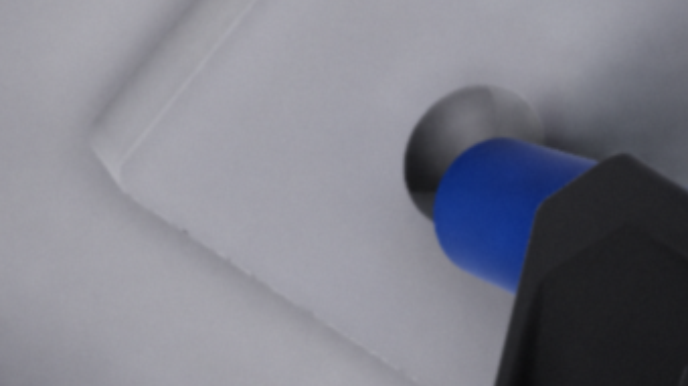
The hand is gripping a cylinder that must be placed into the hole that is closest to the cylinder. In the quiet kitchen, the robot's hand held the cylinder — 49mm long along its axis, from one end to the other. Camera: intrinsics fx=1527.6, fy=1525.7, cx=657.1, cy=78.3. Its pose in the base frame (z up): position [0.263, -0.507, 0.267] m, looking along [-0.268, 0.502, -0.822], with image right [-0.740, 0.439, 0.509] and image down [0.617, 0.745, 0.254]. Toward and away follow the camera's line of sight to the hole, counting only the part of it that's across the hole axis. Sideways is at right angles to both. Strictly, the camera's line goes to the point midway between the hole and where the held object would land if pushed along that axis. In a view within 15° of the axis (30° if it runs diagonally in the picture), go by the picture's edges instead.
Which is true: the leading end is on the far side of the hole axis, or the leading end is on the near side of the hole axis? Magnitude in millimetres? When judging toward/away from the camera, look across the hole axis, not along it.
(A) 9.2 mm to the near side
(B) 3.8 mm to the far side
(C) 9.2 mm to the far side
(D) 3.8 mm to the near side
B
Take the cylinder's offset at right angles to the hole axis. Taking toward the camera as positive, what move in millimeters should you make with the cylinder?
3.8 mm
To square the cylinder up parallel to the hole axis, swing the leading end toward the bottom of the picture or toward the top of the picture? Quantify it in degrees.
up, 8.2 degrees
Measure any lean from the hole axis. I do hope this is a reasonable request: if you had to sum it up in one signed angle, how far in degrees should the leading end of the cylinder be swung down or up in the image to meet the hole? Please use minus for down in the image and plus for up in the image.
+8.2°
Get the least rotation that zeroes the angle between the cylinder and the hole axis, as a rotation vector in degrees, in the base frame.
[-6, 7, 0]
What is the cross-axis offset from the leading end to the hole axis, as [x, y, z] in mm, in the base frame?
[-1.9, -4.5, 0.0]
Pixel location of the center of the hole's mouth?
[476, 158]
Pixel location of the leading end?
[496, 207]
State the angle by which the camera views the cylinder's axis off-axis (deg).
28.7 degrees
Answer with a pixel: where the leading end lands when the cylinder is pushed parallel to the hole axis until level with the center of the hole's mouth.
[483, 196]
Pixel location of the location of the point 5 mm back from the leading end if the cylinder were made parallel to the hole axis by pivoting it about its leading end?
[516, 222]
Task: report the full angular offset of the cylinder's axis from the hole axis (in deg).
9.3 degrees
